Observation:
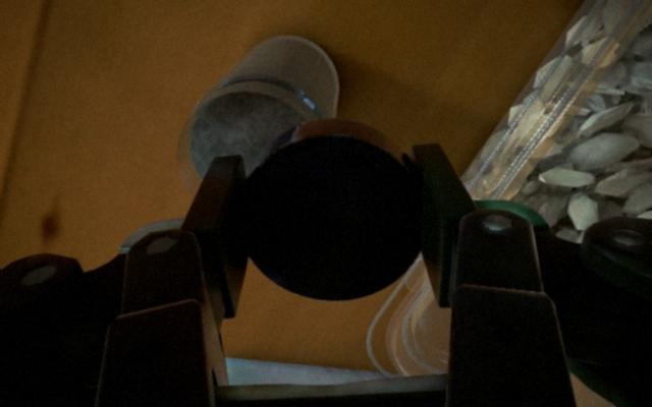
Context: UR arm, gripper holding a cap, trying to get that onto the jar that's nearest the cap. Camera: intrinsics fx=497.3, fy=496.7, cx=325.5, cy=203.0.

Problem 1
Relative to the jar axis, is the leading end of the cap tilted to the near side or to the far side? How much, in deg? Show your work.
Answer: If it were straight, the cap would be seen about 26° from end-on
It's seen about 28° from end-on
Its tail end leans 28 - 26 = 2° to the far side, so its leading end points to the near side
Answer: Near side, 2°
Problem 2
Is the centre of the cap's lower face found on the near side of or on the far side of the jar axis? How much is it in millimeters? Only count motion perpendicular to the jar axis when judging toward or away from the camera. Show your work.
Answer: Leading end at (333, 201), jar at (256, 154)
Gap along the axis ≈ 14.9 mm
Pushed straight on, it lands at (335, 178)
Its miss has a component of 2.3 px to the far side
Scale that way ≈ 3.29 px/mm
Offset = 2.3 / 3.29 = 0.7 mm
Answer: Far side, 0.7 mm
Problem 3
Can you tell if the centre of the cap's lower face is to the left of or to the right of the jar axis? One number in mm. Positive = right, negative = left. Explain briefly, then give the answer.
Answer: Leading end at (333, 201), jar at (256, 154)
Gap along the axis ≈ 14.9 mm
Pushed straight on, it lands at (335, 178)
Its miss has a component of 82.3 px right
Scale that way ≈ 3.58 px/mm
Offset = 82.3 / 3.58 = 23.0 mm
Answer: +23.0
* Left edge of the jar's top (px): (190, 136)
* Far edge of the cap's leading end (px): (311, 269)
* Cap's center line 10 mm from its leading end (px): (331, 221)
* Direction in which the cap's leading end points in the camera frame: [0.05, -0.47, 0.88]
